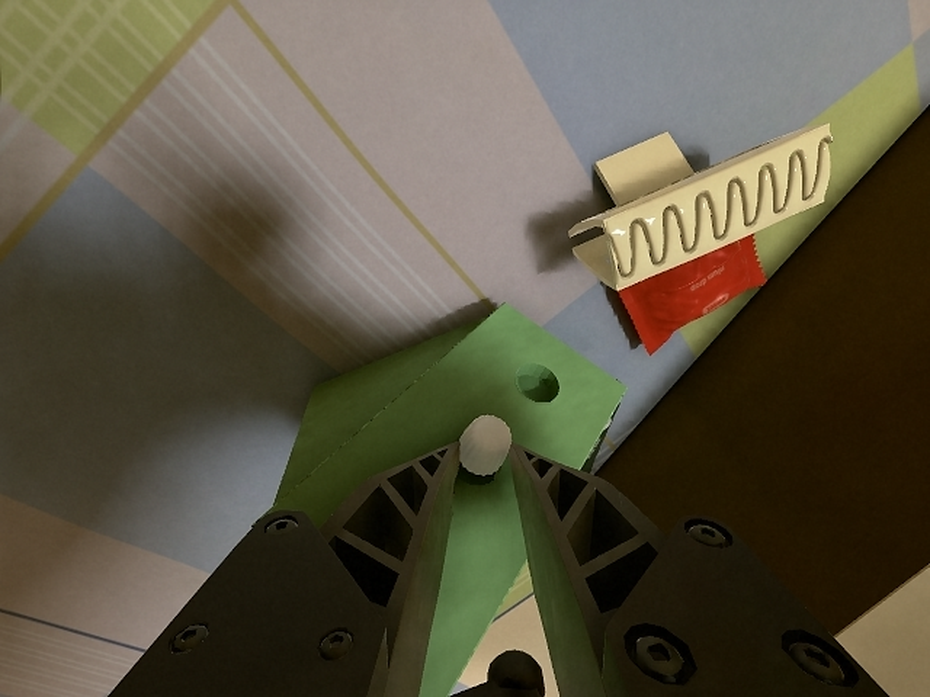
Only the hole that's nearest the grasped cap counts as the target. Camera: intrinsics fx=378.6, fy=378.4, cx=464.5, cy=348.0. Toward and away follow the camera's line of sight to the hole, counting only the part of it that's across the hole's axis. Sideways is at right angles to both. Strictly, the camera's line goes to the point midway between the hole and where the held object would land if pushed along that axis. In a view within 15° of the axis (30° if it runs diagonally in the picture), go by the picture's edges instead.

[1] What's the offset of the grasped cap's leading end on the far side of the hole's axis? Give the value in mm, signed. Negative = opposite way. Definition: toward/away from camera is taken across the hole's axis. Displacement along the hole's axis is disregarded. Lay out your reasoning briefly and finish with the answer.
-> Leading end at (480, 451), hole at (475, 457)
Gap along the axis ≈ 2.1 mm
Pushed straight in, it lands at (479, 453)
Its miss has a component of 5.0 px away from the camera
Scale that way ≈ 2.9 px/mm
Offset = 5.0 / 2.9 = 1.7 mm
Answer: 1.7
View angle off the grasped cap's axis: 27 degrees
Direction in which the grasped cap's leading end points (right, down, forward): [-0.20, 0.61, 0.77]
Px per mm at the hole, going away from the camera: 2.9
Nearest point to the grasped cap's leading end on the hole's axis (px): (477, 455)
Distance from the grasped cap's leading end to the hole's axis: 1.8 mm
